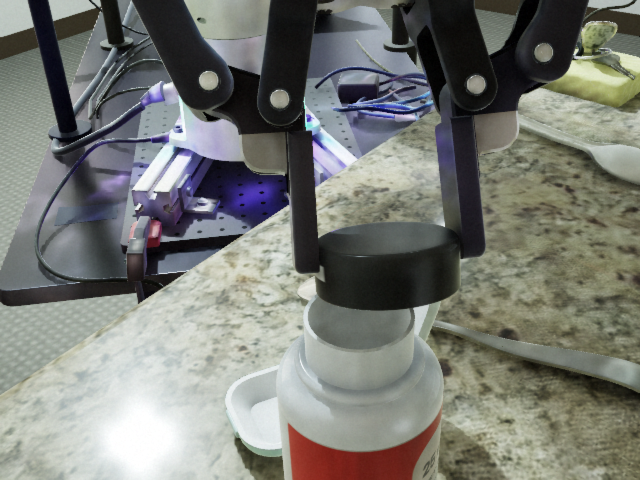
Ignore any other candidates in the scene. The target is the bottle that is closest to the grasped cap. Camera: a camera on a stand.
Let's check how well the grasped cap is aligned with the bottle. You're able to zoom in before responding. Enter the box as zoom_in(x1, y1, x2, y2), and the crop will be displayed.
zoom_in(220, 100, 540, 420)
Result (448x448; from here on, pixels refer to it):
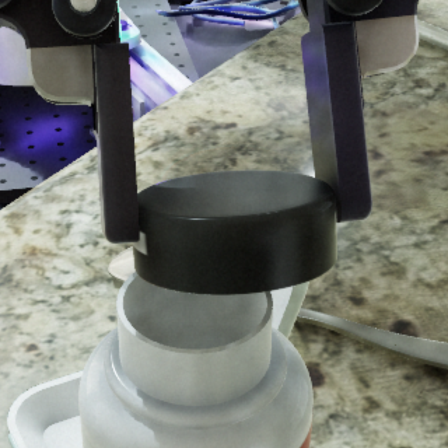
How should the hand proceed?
Swing the grasped cap's top 4 degrees right and 19 degrees toward the camera, pivoting on its lower end. Shift the grasped cap 8 mm left. Then guide it straight on.
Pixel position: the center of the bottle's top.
[194, 301]
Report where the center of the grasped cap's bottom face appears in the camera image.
[235, 261]
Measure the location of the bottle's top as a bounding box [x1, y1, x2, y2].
[117, 255, 271, 353]
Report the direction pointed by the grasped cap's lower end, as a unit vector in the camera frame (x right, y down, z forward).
[0.08, 0.97, 0.24]
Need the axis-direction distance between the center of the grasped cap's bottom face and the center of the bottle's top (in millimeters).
9 mm
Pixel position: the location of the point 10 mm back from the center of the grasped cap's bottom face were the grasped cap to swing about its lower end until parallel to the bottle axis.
[235, 220]
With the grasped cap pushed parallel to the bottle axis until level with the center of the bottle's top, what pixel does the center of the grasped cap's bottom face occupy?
[234, 298]
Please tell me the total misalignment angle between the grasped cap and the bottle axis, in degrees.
20 degrees
